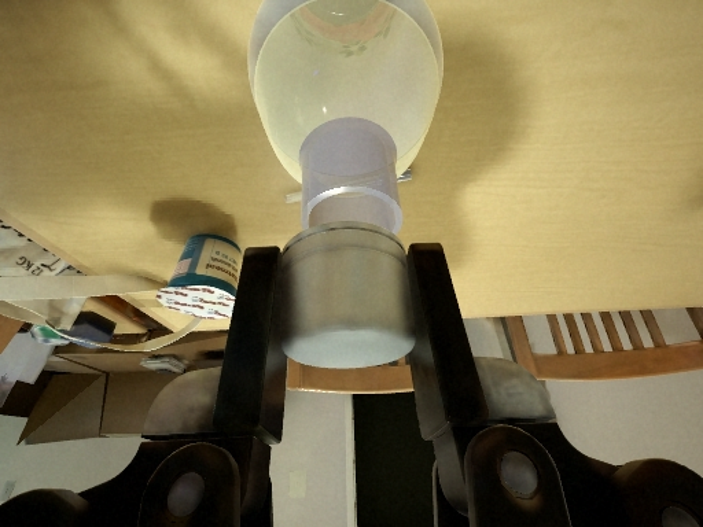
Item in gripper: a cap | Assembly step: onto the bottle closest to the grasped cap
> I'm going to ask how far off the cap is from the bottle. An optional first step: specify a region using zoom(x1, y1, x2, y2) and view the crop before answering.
zoom(170, 110, 470, 410)
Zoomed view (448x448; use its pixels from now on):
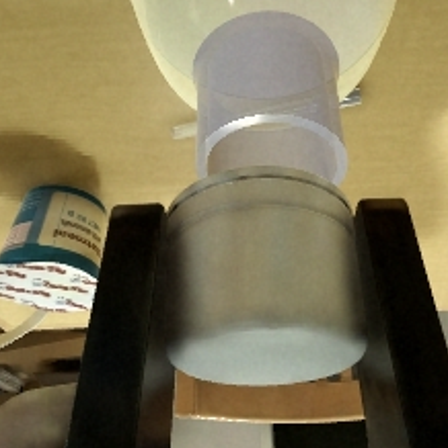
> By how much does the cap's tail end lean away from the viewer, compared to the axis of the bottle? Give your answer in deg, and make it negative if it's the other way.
0
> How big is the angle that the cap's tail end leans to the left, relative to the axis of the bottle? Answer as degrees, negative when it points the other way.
-1
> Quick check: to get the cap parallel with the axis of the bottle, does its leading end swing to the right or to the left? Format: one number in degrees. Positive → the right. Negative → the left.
1
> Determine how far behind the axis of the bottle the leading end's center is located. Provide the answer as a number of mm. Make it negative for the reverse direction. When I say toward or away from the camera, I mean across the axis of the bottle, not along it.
7.3
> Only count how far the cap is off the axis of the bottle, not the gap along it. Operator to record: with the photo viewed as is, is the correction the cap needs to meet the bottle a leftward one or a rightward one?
Rightward
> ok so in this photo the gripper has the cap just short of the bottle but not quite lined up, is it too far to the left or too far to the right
too far to the left
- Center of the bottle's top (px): (272, 170)
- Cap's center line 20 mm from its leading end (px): (263, 335)
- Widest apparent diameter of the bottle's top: 153 px
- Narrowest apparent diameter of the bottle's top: 98 px
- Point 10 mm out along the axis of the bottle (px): (274, 221)
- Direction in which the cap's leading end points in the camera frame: [-0.04, -0.84, 0.53]
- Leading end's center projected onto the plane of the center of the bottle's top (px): (258, 197)
